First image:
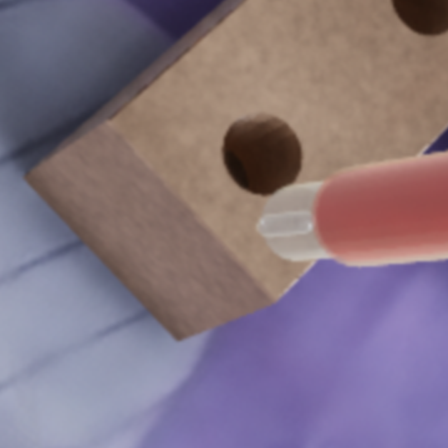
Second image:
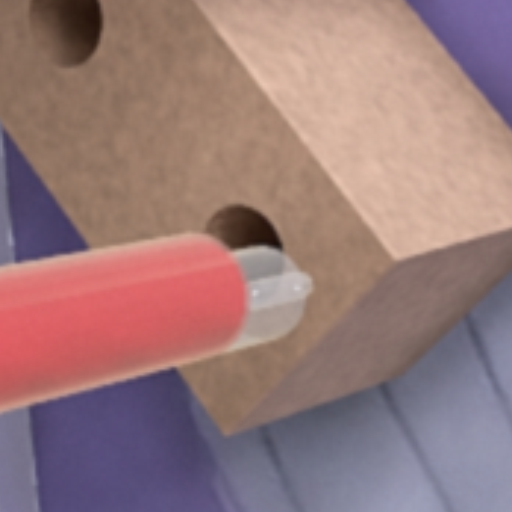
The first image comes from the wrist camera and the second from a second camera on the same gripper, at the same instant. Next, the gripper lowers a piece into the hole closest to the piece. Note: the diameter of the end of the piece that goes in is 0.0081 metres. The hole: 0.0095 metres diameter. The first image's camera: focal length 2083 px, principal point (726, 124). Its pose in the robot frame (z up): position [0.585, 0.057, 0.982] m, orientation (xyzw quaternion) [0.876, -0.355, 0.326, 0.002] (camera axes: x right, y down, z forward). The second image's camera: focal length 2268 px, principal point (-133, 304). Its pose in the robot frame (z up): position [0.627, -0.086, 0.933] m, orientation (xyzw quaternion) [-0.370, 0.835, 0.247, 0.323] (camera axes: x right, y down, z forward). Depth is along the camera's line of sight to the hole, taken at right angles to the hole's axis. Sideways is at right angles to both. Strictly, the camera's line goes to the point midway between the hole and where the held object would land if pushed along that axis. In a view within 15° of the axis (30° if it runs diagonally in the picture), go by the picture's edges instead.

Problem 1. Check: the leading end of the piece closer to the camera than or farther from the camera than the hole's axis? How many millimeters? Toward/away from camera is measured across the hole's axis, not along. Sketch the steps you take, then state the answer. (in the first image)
The first image: leading end at (263, 226), hole at (262, 154)
The second image: leading end at (305, 283), hole at (241, 256)
Let g be the gap along the axis, d the offset away from the first image's camera, and s the offset downward in the first image
s ≈ 7.2 mm
In the first image it looks -3.9 mm out along the axis: 0.44 g + 0.9 d - 0.03 s = -3.9
In the second image it looks -4.8 mm out along the axis: 0.62 g + 0.15 d - 0.77 s = -4.8
Solving: g = 2.5 mm, d = -5.3 mm
Answer: 5.3 mm closer
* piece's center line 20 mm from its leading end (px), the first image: (352, 215)
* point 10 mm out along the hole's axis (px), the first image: (299, 134)
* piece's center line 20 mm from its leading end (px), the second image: (187, 310)
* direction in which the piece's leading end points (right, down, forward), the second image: [0.63, -0.12, 0.77]
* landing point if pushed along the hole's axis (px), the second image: (322, 278)
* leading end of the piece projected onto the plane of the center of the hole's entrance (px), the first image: (254, 231)
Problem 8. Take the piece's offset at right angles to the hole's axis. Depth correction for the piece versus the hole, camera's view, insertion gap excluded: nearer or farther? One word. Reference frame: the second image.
farther
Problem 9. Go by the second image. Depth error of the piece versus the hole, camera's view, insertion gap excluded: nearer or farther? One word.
nearer
